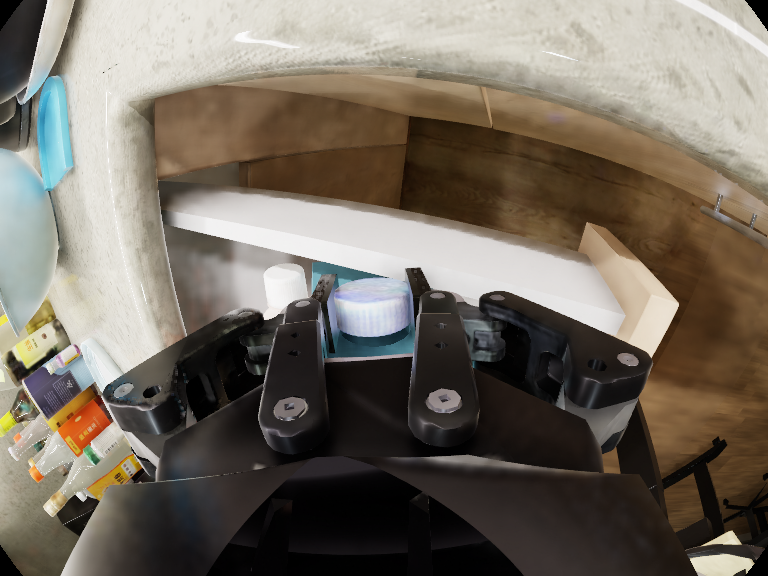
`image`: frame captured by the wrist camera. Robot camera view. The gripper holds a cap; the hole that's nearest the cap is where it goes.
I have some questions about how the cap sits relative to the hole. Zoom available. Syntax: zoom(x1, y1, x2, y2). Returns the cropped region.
zoom(270, 260, 440, 430)
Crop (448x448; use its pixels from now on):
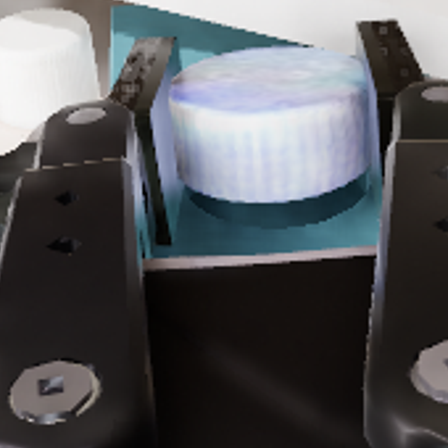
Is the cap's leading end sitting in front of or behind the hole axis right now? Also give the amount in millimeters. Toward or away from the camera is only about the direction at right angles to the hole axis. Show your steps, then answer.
Leading end at (274, 156), hole at (277, 170)
Gap along the axis ≈ 9.4 mm
Pushed straight in, it lands at (275, 203)
Its miss has a component of 33.0 px toward the viewer
Scale that way ≈ 3.22 px/mm
Offset = 33.0 / 3.22 = 10.2 mm
So: 10.2 mm in front
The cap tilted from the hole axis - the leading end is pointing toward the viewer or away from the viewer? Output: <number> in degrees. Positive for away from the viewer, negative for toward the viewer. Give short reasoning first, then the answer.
If it were straight, the cap would be seen about 58° from end-on
It's seen about 65° from end-on
Its back end leans 65 - 58 = 7° away from the viewer, so its leading end points toward the viewer
So: -7
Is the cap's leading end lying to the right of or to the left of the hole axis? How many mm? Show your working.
Leading end at (274, 156), hole at (277, 170)
Gap along the axis ≈ 9.4 mm
Pushed straight in, it lands at (275, 203)
Its miss has a component of 2.4 px to the left
Scale that way ≈ 5.73 px/mm
Offset = 2.4 / 5.73 = 0.4 mm
So: 0.4 mm left
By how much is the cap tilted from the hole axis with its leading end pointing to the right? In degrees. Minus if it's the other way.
3
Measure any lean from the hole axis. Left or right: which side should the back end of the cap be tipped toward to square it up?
Right
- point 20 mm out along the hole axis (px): (274, 70)
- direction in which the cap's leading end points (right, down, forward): [0.06, 0.94, 0.33]
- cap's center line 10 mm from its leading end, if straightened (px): (272, 103)
